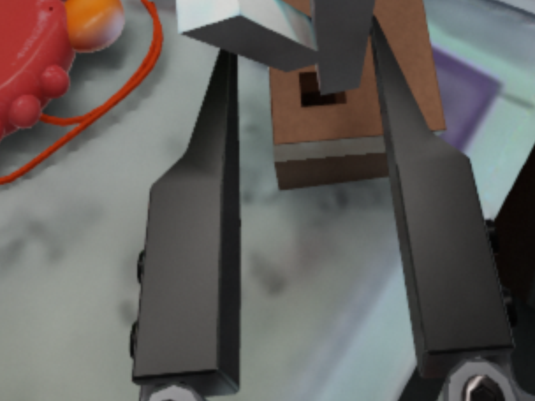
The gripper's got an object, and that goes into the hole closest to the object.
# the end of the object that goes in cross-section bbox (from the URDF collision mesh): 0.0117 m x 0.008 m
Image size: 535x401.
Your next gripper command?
Tilt the object's tail end 3 degrees to the right, pivoting on its leading end. Roll it 5 degrees clockwise, as seen from its tail end. Move the object 3.0 mm to the left. Then guide it straight in.
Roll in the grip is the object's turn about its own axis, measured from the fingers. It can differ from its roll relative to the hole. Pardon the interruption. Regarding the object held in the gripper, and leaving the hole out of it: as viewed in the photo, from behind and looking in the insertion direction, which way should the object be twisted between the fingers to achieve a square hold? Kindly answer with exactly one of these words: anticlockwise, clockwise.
clockwise
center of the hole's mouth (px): [322, 87]
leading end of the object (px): [337, 77]
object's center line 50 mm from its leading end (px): [343, 27]
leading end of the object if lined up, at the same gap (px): [326, 75]
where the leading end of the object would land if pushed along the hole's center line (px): [332, 90]
